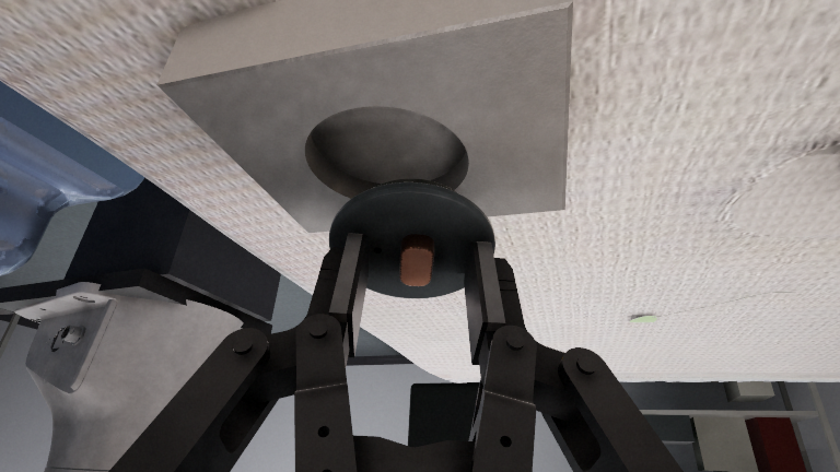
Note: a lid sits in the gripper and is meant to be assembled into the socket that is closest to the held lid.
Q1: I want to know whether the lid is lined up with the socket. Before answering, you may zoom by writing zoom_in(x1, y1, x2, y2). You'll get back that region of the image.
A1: zoom_in(280, 0, 610, 330)
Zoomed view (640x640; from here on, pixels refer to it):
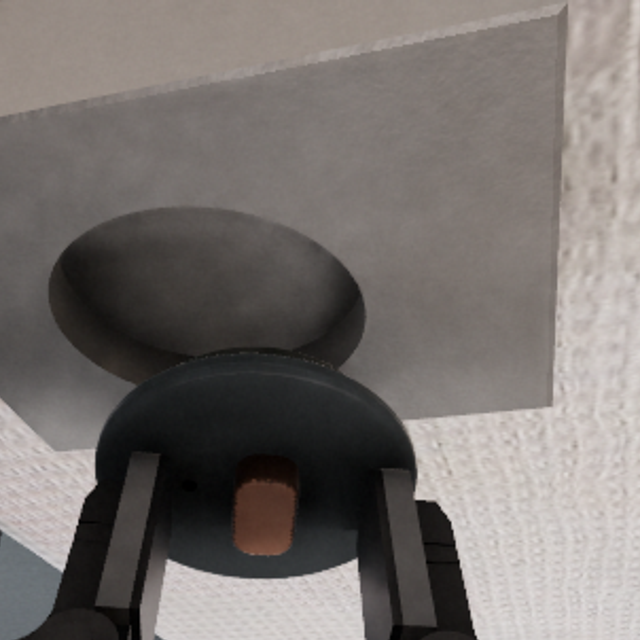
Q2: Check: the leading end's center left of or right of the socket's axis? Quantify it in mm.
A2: 11.8 mm right
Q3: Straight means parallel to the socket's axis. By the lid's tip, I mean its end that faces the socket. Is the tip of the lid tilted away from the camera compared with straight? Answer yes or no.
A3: yes
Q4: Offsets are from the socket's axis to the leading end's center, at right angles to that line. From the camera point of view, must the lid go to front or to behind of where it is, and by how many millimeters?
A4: To front, 9.0 mm
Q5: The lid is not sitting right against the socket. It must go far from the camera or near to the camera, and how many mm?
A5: Near to the camera, by 9.0 mm.
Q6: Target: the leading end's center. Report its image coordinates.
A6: (257, 440)
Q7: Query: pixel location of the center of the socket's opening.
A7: (208, 319)
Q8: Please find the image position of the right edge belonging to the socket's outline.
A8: (363, 332)
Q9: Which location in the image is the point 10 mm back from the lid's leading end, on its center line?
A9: (255, 478)
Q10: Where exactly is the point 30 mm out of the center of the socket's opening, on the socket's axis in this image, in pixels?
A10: (195, 451)
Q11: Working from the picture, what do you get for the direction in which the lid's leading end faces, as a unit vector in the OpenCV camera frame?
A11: [0.03, -0.73, 0.68]
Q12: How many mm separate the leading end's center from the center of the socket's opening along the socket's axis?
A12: 21.8 mm
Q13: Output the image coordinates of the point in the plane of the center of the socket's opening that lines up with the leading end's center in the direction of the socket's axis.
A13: (263, 349)
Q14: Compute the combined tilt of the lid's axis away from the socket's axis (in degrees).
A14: 16
